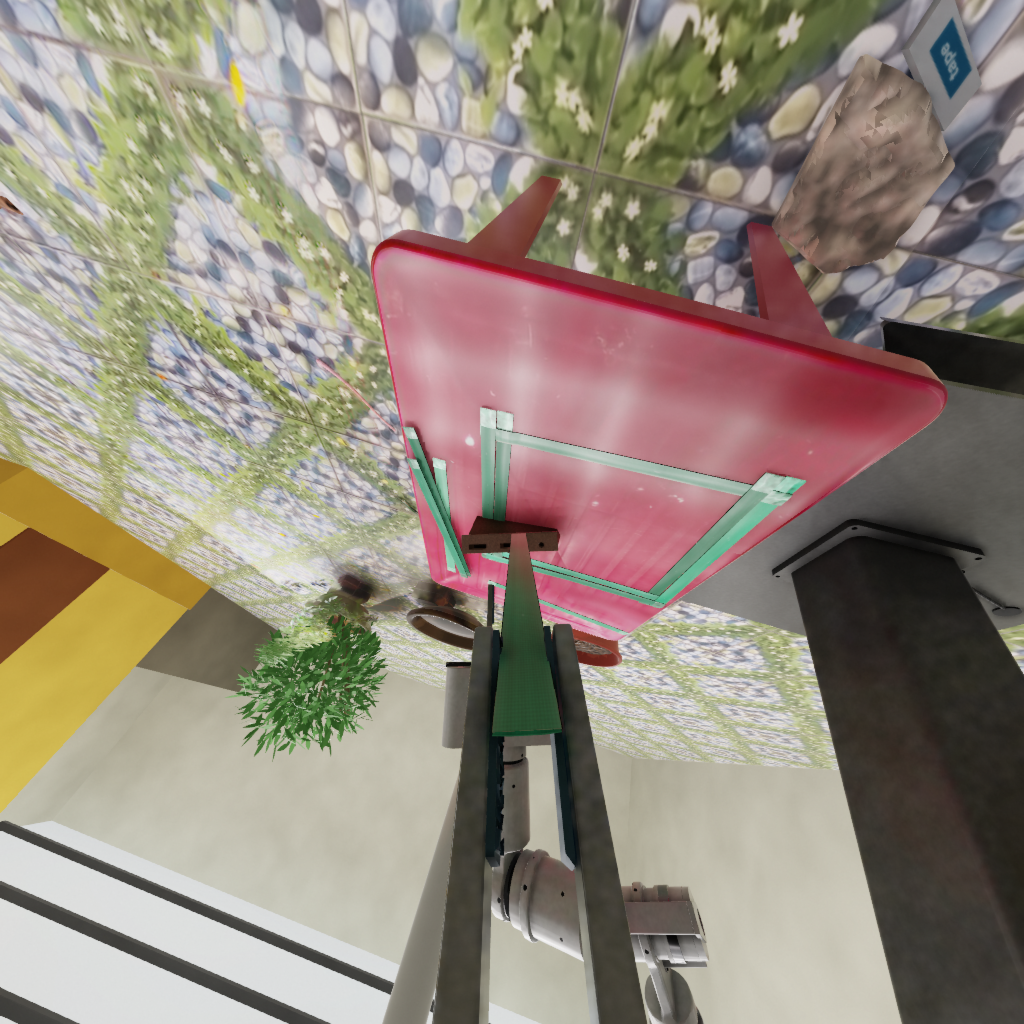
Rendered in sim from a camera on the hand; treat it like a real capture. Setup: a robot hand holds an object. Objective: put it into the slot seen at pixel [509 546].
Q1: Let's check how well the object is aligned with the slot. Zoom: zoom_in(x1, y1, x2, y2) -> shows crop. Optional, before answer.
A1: zoom_in(480, 490, 580, 590)
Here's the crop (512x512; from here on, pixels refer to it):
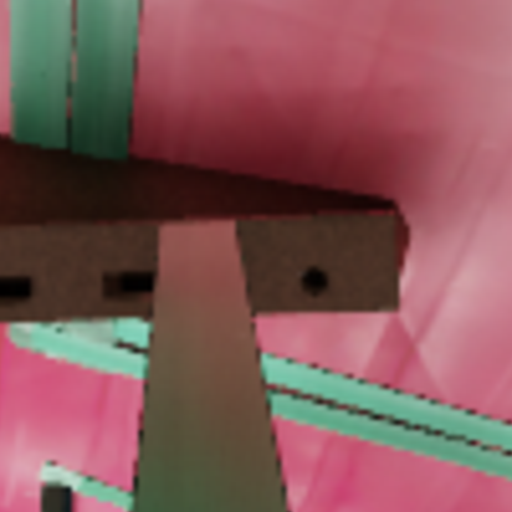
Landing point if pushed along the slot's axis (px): (207, 223)
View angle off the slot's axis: 7 deg

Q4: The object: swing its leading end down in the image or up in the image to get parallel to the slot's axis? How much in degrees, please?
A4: Down, 8 deg

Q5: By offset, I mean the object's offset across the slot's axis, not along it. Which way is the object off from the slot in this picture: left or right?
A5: right

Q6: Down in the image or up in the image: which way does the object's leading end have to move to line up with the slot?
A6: Down
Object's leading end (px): (197, 225)
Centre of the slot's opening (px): (148, 286)
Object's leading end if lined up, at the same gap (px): (134, 293)
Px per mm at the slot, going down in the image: 4.5
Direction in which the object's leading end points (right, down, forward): [0.01, -0.09, 1.00]
